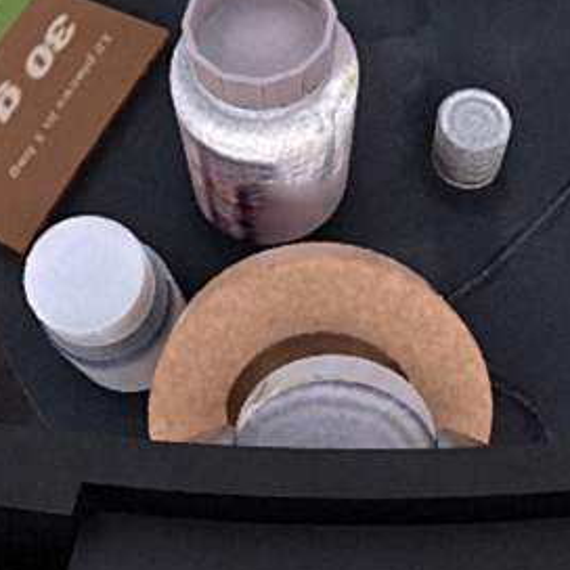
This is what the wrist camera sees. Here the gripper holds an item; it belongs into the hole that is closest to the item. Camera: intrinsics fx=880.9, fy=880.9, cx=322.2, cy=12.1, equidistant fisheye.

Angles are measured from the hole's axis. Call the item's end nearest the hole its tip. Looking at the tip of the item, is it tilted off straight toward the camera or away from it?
Toward
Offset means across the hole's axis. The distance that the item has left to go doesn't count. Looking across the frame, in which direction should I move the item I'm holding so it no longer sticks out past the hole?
To the left.
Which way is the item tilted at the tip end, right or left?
Right
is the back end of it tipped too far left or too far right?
left
